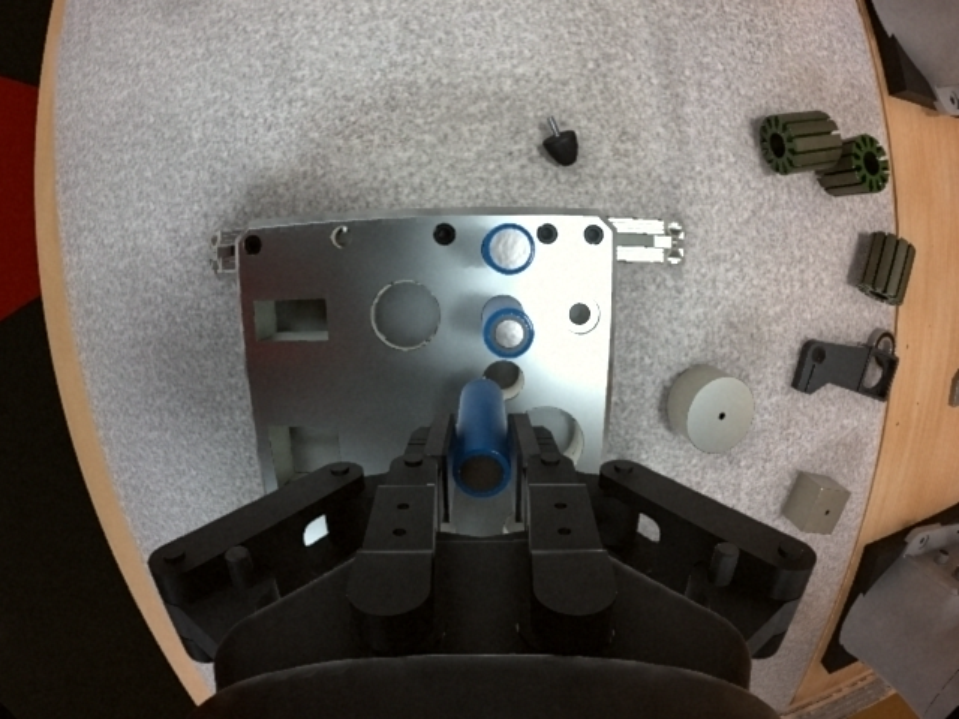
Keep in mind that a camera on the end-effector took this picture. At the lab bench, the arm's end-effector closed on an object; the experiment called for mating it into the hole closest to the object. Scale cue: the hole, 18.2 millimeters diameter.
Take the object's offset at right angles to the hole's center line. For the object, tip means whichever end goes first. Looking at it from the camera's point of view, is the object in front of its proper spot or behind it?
behind
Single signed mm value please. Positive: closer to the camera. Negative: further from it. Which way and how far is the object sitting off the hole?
-2.2
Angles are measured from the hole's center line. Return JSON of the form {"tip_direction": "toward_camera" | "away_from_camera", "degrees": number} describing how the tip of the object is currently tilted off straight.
{"tip_direction": "toward_camera", "degrees": 4}
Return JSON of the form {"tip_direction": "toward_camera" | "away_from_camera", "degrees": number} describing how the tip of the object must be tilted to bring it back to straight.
{"tip_direction": "away_from_camera", "degrees": 4}
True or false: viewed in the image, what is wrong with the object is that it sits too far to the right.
False
